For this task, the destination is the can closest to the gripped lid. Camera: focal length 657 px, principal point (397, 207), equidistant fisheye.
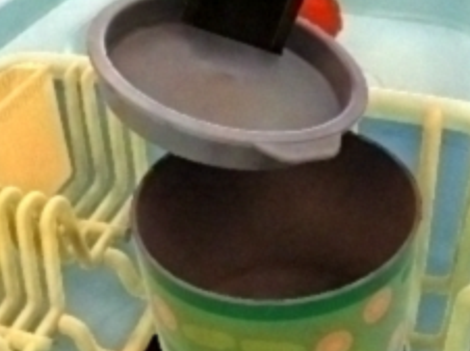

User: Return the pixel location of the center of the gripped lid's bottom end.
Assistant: (221, 88)
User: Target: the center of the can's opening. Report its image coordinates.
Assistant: (274, 196)
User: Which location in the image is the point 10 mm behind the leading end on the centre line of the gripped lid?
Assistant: (231, 52)
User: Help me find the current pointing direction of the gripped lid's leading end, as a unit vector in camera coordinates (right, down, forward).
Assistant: [-0.37, 0.72, 0.58]
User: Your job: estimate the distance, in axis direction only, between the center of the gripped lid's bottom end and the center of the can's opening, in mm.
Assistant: 14.2 mm
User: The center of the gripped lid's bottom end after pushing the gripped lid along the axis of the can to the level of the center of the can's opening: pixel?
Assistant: (225, 139)
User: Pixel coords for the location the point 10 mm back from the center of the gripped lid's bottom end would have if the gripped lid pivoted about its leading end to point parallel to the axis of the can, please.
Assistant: (218, 49)
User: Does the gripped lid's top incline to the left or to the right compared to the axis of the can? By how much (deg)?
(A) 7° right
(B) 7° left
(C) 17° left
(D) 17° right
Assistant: D
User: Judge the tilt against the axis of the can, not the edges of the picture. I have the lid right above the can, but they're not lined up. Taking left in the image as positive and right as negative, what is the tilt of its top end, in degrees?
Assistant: -17°
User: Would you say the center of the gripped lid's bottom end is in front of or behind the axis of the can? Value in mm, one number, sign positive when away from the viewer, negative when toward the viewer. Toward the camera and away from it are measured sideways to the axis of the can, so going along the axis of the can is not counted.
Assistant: 24.2
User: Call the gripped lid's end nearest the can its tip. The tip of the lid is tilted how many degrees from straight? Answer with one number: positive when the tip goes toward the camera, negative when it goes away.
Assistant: -4°
